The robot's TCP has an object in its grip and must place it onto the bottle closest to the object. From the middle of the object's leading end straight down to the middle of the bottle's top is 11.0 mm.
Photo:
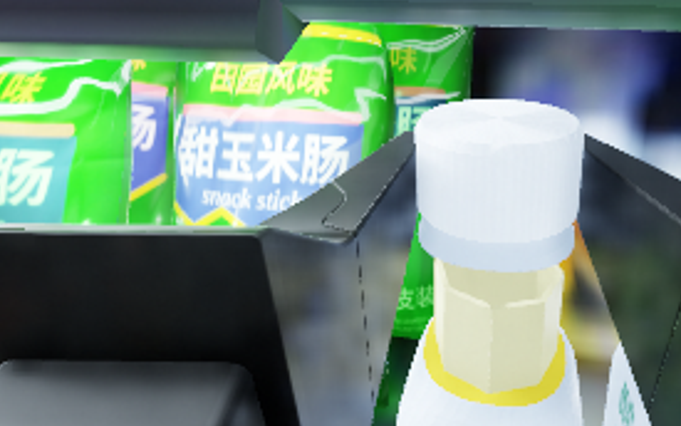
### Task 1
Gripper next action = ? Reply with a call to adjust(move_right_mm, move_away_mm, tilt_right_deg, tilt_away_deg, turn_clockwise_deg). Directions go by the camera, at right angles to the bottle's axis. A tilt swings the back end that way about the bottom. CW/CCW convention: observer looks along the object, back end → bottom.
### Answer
adjust(0.9, -0.2, 1, 0, 0)

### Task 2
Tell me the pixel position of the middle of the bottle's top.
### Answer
[497, 265]

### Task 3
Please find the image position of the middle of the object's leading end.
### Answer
[495, 224]

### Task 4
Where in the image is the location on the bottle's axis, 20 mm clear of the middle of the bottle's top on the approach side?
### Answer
[500, 191]

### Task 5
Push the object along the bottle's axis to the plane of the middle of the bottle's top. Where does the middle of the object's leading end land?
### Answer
[494, 265]
